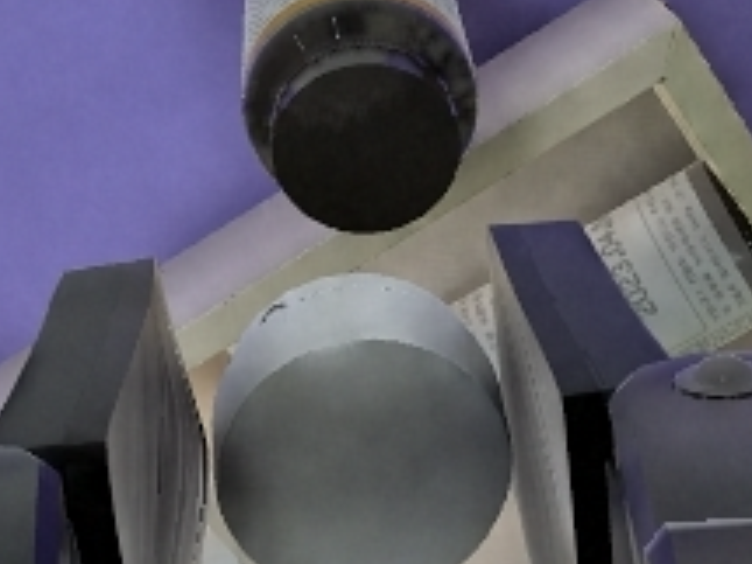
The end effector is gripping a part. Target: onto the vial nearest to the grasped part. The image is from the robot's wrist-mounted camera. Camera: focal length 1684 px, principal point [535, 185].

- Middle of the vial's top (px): [367, 151]
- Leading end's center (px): [355, 394]
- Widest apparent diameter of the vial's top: 190 px
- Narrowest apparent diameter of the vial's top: 169 px
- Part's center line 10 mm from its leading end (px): [363, 453]
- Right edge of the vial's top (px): [461, 142]
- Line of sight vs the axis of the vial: 25 degrees
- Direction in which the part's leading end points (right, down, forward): [-0.15, -0.31, 0.94]
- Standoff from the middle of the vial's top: 36 mm
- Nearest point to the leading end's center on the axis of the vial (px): [390, 347]
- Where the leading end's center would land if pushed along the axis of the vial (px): [339, 191]
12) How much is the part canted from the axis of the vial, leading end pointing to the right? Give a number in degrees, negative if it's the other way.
-1
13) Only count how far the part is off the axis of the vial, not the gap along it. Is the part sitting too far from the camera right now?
Yes
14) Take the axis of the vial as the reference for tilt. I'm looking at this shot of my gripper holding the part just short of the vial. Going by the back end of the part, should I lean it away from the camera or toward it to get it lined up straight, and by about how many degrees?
Away from the camera, 8°
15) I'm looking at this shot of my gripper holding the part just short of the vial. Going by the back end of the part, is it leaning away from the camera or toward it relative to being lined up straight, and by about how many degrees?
Toward the camera, 8°
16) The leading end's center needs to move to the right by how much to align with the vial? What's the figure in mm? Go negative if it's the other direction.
3
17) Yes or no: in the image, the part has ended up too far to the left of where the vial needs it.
Yes
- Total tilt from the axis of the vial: 8 degrees
